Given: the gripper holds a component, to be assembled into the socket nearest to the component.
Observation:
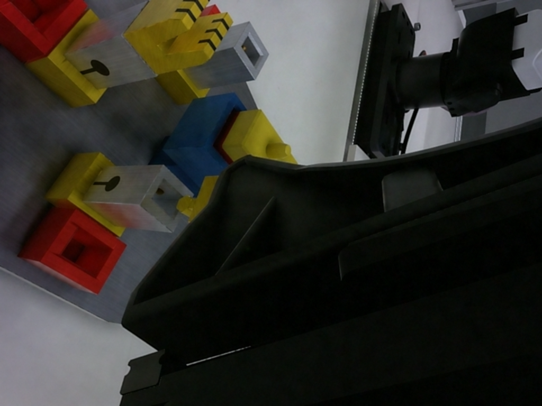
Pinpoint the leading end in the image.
(187, 208)
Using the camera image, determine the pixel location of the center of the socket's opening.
(168, 199)
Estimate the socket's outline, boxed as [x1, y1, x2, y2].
[151, 179, 184, 218]
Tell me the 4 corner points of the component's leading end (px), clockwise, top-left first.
(179, 197), (199, 208), (195, 219), (175, 208)
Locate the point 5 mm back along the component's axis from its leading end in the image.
(194, 209)
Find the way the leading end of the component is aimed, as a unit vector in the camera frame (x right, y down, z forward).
[-0.73, -0.01, 0.68]
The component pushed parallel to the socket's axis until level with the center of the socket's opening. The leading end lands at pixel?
(182, 208)
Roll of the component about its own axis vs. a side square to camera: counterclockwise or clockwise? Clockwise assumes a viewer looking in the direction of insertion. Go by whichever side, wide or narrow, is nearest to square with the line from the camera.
clockwise
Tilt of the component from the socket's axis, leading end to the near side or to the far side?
far side
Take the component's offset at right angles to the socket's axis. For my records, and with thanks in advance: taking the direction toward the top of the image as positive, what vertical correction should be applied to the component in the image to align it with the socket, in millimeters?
+4 mm
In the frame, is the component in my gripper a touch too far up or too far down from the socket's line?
down
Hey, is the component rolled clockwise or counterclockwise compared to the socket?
counterclockwise
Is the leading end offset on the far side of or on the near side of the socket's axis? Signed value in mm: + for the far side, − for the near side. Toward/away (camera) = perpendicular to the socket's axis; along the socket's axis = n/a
8
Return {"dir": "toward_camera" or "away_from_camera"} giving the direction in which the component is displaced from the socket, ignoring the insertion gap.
{"dir": "away_from_camera"}
